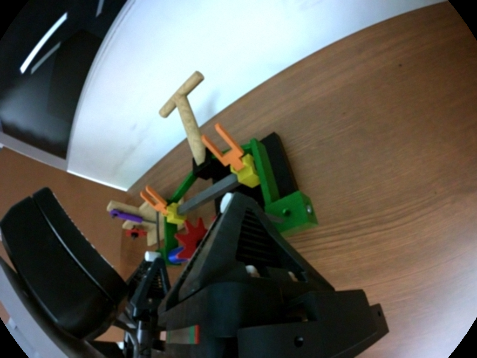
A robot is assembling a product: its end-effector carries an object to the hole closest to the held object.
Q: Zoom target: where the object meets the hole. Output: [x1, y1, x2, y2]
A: [220, 160, 320, 260]
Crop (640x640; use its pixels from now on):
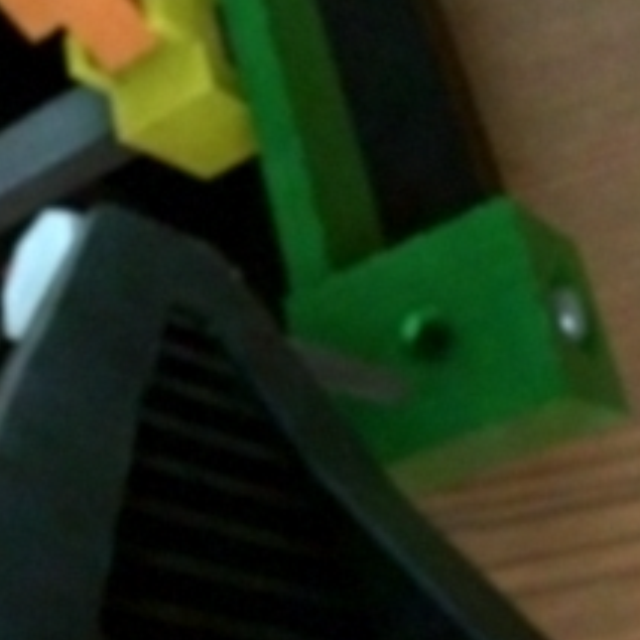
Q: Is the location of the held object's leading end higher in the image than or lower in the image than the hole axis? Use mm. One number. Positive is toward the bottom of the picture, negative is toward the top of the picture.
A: 7.4
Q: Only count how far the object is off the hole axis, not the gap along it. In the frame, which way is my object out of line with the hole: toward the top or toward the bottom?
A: bottom
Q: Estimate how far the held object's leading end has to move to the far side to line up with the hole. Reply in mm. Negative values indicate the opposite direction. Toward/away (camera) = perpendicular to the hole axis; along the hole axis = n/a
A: 1.9
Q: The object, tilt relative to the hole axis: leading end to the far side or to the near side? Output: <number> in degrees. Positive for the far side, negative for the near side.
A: -20
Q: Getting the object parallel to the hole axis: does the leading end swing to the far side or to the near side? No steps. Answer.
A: Far side
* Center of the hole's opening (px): (429, 338)
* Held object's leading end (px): (411, 392)
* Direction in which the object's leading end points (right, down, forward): [0.84, 0.34, 0.42]
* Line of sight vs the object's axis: 48°
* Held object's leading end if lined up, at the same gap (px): (416, 333)
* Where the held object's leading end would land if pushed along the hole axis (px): (424, 396)
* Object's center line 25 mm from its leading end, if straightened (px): (309, 365)
